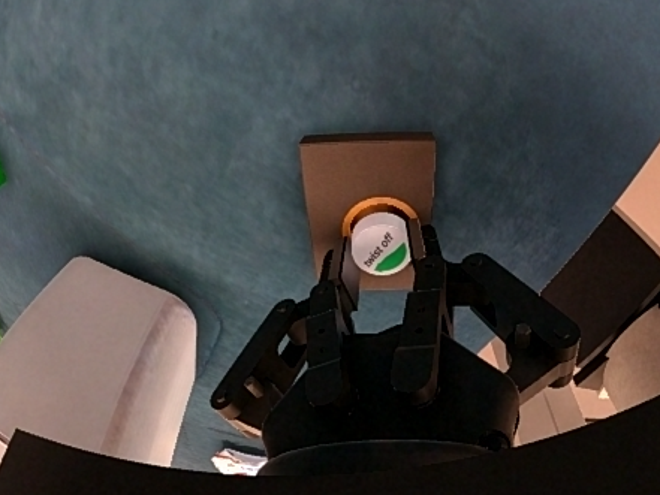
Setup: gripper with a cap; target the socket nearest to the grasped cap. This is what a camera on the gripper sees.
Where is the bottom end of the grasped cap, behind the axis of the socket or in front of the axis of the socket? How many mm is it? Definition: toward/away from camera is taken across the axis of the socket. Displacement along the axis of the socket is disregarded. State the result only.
Behind, 2 mm
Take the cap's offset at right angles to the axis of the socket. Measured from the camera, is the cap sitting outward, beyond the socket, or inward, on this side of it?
Outward
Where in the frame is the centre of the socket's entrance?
(381,232)
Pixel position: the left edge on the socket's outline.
(349,233)
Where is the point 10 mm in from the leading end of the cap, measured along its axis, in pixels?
(382,249)
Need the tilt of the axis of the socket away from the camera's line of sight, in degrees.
32 degrees
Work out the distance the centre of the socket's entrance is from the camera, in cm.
19.3 cm
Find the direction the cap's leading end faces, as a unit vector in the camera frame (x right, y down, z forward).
[-0.03, -0.56, 0.83]
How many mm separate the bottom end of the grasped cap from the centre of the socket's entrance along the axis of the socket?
3 mm
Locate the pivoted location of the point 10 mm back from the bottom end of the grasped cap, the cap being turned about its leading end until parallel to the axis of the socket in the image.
(382,249)
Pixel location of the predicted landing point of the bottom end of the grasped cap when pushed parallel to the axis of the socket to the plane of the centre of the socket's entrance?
(381,235)
